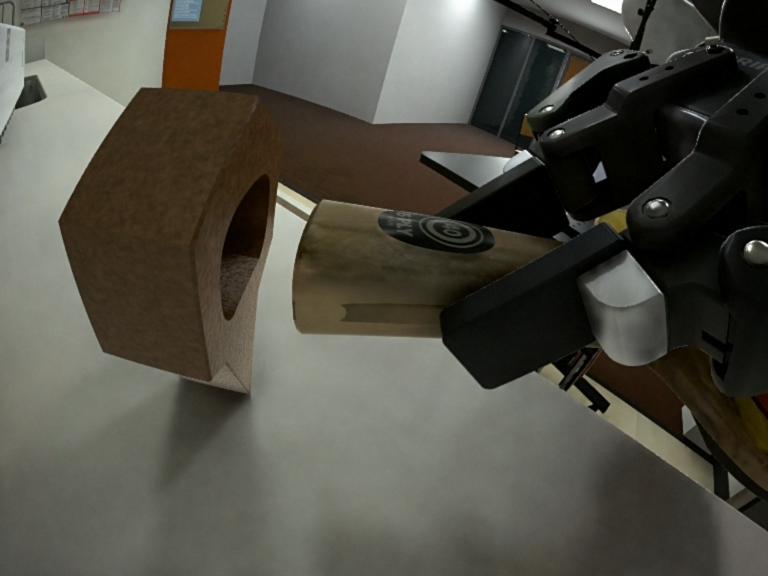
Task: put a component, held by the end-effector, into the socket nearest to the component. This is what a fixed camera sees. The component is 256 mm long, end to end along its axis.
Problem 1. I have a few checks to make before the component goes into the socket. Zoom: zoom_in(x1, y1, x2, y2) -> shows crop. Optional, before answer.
zoom_in(160, 30, 550, 420)
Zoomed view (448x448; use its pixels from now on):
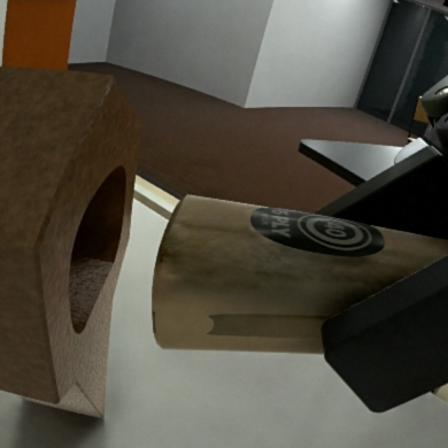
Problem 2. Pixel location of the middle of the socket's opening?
(101, 241)
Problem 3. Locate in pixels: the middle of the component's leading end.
(168, 264)
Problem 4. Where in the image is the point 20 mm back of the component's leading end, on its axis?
(266, 276)
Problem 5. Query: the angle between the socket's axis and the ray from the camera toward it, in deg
76
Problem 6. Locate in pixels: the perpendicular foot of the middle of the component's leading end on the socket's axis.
(168, 254)
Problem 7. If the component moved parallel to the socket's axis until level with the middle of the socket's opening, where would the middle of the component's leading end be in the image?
(104, 252)
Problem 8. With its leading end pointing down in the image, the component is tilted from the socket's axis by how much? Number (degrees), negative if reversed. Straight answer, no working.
4
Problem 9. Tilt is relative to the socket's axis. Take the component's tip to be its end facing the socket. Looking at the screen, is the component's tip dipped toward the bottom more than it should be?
Yes
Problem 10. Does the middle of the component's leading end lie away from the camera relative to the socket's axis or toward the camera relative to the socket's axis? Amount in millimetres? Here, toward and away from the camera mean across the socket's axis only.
4.9 mm away
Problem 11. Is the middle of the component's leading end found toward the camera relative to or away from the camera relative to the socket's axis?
away
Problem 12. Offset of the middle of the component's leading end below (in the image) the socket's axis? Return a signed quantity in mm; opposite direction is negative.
2.0
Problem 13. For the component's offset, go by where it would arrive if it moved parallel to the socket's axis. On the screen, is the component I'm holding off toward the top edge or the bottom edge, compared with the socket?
bottom
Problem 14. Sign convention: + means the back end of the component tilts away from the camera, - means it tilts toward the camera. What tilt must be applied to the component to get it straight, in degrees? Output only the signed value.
+7
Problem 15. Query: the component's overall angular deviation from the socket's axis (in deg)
8
